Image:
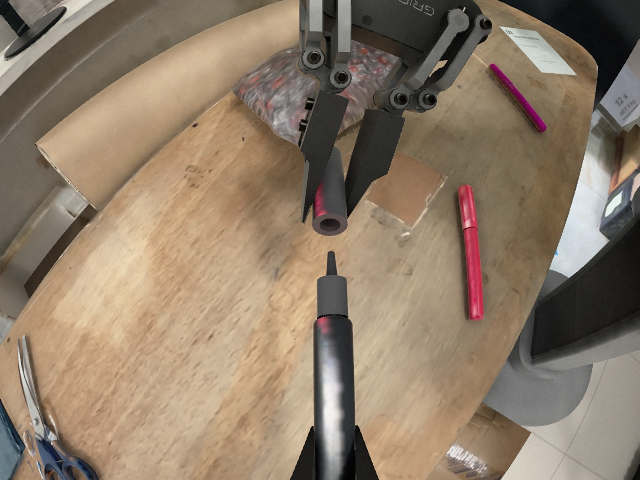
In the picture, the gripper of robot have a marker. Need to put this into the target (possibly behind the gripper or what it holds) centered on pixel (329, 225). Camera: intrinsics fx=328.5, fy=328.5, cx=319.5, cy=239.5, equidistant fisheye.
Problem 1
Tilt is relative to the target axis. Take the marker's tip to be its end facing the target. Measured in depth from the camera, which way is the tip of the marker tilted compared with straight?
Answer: Toward the camera
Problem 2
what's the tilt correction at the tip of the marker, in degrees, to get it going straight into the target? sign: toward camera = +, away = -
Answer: -8°
